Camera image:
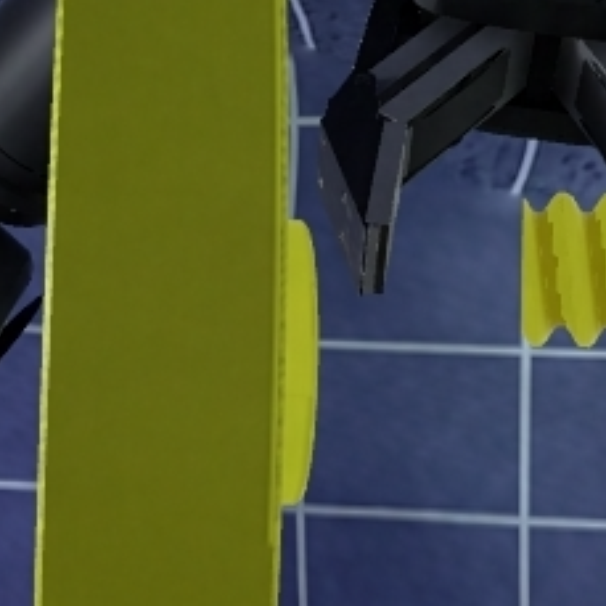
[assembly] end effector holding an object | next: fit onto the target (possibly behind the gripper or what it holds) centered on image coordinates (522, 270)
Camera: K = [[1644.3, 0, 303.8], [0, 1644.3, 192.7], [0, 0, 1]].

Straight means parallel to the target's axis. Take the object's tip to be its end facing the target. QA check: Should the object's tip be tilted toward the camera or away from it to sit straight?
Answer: The tip should be tilted 15° toward the camera.
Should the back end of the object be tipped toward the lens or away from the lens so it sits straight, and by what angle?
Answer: Away from the lens, 15°
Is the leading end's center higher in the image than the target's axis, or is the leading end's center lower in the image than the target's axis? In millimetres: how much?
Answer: Lower, 14 mm
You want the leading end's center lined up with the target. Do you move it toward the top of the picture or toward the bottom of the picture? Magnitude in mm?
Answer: Up, 14 mm
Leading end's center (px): (300, 361)
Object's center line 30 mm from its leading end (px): (93, 356)
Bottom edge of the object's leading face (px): (296, 503)
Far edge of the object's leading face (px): (284, 357)
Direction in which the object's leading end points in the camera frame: [0.99, 0.03, 0.12]
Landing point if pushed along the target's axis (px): (522, 366)
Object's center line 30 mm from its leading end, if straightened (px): (100, 356)
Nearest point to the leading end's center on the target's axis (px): (300, 266)
